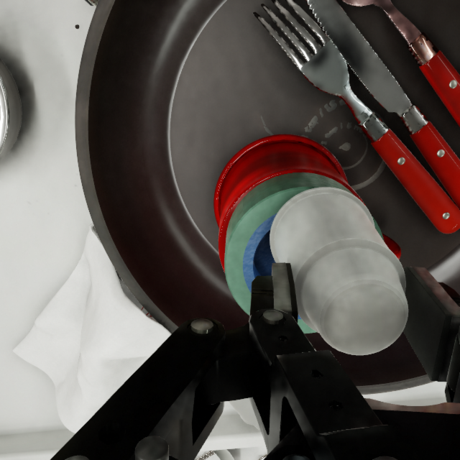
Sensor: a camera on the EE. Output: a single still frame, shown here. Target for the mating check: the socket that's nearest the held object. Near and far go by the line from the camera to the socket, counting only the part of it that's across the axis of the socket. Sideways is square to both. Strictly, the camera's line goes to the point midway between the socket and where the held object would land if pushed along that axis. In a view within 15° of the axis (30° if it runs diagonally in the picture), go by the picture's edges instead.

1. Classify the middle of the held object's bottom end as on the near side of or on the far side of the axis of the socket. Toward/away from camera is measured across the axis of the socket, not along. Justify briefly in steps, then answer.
Leading end at [321, 237], socket at [304, 265]
Gap along the axis ≈ 1.1 mm
Pushed straight in, it lands at [321, 236]
Its miss has a component of 21.4 px to the near side
Scale that way ≈ 2.01 px/mm
Offset = 21.4 / 2.01 = 10.6 mm
Answer: near side
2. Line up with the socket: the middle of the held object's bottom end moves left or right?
left
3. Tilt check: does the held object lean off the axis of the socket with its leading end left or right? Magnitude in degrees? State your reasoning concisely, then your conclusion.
Leading end at [321, 237]
50 mm back along its center line: [348, 289]
If it were straight, that would be at [346, 289]
The difference has a component of 1.9 px right
At about 2.96 px/mm, that's 1.9 / 2.96 = 0.6 mm
Its tail end leans asin(0.6 / 50) = 1° that way, so its leading end points left
Answer: 1° left
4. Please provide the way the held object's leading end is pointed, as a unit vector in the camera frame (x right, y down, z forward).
[0.00, -0.35, 0.94]
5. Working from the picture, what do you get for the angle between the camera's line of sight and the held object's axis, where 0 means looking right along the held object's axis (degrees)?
24
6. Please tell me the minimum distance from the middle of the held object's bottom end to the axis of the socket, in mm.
15.7
